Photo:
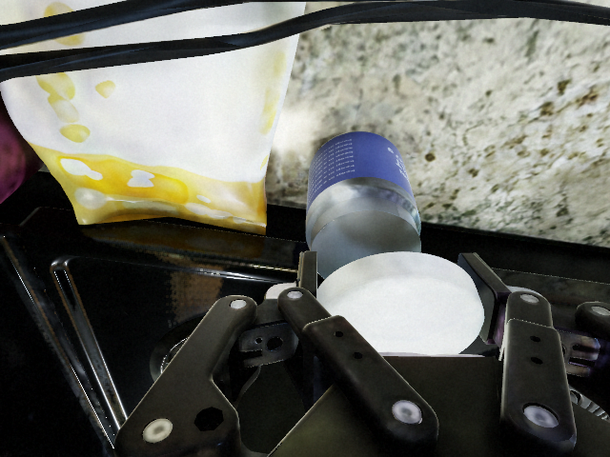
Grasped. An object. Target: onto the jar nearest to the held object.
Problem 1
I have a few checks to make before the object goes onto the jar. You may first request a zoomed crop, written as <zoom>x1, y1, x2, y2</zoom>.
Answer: <zoom>210, 60, 540, 390</zoom>
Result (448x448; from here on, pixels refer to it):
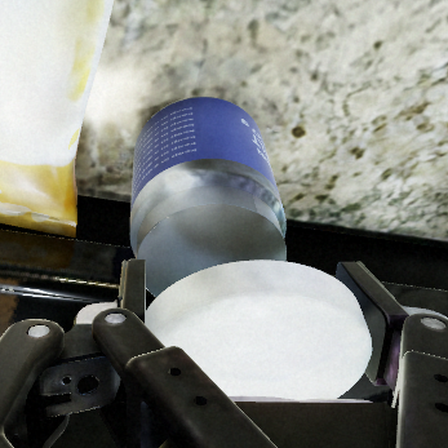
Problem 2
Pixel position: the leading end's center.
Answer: (247, 336)
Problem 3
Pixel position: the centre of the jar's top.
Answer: (210, 264)
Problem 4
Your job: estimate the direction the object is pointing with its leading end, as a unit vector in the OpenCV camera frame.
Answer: [0.03, -0.66, 0.75]
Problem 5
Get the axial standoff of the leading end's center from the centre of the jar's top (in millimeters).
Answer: 44.3 mm
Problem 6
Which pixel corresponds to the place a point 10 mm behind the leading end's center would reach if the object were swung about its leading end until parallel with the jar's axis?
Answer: (252, 364)
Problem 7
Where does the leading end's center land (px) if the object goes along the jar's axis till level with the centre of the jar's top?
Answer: (228, 239)
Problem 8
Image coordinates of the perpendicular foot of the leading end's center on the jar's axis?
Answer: (224, 360)
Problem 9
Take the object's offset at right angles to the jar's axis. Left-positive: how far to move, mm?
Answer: 8.3 mm
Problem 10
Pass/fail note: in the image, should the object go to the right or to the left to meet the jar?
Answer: To the left
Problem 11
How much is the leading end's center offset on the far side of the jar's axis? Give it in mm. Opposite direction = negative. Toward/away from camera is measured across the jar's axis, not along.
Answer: -11.4
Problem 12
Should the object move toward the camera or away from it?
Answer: away
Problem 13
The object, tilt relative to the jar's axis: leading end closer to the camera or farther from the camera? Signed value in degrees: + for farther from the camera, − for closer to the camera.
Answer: -1.1
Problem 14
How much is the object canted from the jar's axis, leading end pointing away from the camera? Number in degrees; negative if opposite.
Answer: -1.1
